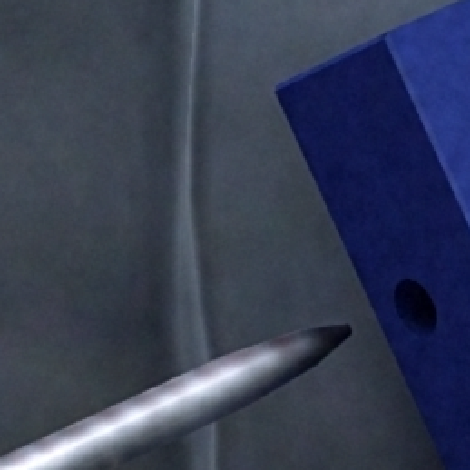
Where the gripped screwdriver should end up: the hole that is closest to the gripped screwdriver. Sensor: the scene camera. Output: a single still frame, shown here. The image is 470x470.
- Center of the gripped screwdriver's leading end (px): (347, 329)
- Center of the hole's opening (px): (415, 308)
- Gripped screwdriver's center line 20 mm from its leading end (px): (204, 396)
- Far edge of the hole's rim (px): (398, 316)
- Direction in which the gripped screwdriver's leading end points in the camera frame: [0.72, -0.30, 0.63]

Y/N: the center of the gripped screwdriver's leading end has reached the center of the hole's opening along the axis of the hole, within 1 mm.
No
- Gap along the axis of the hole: 10 mm
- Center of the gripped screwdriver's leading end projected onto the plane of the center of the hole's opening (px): (416, 295)
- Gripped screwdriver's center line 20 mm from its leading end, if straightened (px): (205, 400)

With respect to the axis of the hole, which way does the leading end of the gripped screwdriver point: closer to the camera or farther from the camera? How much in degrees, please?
1 degree farther

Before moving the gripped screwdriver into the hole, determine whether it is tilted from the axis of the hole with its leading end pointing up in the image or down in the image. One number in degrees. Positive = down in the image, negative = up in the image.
1

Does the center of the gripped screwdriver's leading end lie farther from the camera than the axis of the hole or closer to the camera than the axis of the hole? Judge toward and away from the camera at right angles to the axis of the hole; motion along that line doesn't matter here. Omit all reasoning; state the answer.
Closer

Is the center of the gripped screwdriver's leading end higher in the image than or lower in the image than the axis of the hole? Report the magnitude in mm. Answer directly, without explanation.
1 mm higher
